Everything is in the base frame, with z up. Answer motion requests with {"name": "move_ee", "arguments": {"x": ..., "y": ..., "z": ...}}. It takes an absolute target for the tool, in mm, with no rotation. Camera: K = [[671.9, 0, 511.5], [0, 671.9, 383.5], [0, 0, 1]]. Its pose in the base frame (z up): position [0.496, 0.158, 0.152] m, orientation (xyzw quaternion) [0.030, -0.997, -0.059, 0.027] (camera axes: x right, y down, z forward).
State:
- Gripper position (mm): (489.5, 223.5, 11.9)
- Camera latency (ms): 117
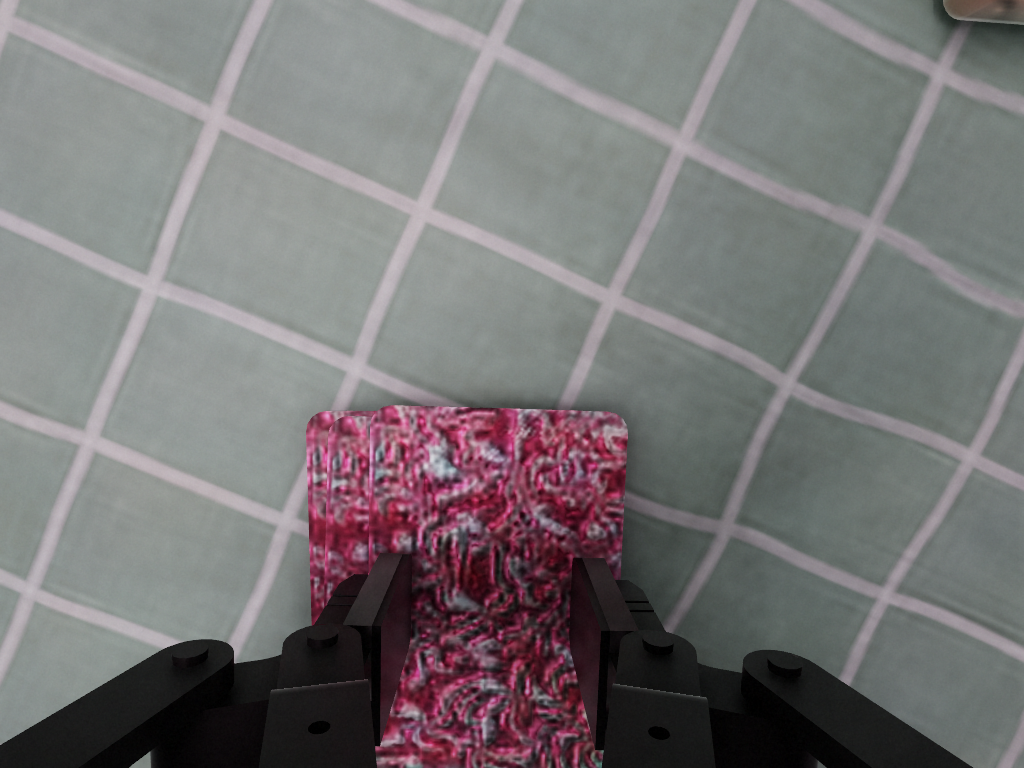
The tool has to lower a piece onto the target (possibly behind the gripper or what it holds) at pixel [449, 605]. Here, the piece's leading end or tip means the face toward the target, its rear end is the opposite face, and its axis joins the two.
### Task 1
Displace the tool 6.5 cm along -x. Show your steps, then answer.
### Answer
Now at (489.5, 223.5, 11.9)
Move by (-65.0, 0.0, 0.0)
x: 489.5 - 65.0 = 424.5
y: 223.5 + 0.0 = 223.5
z: 11.9 + 0.0 = 11.9
Answer: {"name": "move_ee", "arguments": {"x": 424.5, "y": 223.5, "z": 11.9}}

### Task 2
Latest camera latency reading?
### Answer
117 ms
